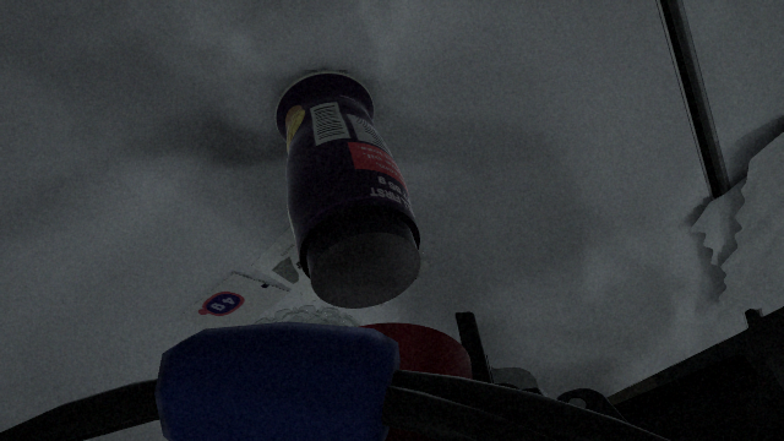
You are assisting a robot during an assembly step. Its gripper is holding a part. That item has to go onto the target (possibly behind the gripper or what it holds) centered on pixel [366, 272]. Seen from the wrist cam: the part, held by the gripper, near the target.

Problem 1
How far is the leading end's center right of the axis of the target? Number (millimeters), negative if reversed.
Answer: -1.9
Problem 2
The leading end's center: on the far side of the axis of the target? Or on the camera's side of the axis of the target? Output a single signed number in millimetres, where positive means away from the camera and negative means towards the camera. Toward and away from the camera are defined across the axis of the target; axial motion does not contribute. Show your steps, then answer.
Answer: Leading end at (386, 373), target at (366, 272)
Gap along the axis ≈ 50.9 mm
Pushed straight on, it lands at (355, 251)
Its miss has a component of 23.4 px towards the camera
Scale that way ≈ 1.8 px/mm
Offset = 23.4 / 1.8 = 13.0 mm
Answer: -13.0
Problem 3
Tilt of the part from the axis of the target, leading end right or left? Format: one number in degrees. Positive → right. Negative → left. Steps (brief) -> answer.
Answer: Leading end at (386, 373)
20 mm back along its center line: (390, 436)
If it were straight, that would be at (402, 435)
The difference has a component of 12.1 px left
At about 3.64 px/mm, that's 12.1 / 3.64 = 3.3 mm
Its rear end leans asin(3.3 / 20) = 9° that way, so its leading end points right
Answer: +9
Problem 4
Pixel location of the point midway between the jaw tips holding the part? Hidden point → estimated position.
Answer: (387, 337)
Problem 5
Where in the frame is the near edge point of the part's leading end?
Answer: (373, 322)
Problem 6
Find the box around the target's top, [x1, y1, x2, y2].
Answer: [310, 232, 420, 308]
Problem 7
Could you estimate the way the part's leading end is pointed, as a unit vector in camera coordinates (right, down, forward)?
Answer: [-0.06, -0.69, 0.72]
